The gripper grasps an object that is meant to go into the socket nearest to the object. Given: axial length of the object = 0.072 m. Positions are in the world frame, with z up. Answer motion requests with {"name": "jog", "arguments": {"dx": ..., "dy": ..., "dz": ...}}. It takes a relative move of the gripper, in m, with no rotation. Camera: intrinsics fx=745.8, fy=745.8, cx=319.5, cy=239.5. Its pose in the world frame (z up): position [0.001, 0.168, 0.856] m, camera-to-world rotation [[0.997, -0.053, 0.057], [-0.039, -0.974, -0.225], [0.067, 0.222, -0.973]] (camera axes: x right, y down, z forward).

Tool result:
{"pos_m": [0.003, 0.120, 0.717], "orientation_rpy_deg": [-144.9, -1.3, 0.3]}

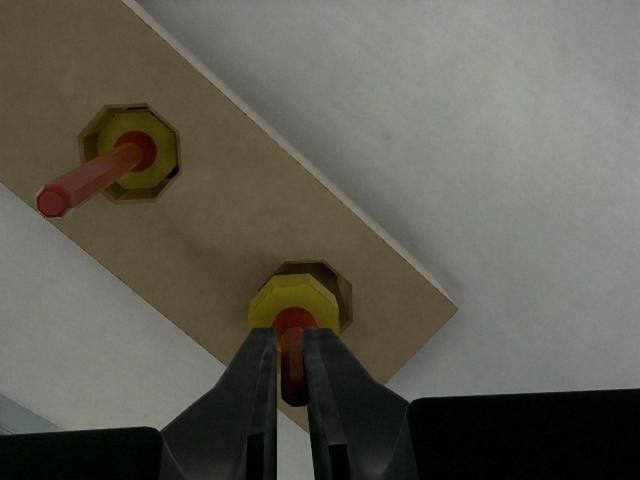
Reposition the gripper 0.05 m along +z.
{"name": "jog", "arguments": {"dx": 0.000, "dy": 0.000, "dz": 0.050}}

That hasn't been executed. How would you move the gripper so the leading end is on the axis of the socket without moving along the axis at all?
{"name": "jog", "arguments": {"dx": 0.003, "dy": -0.003, "dz": 0.000}}
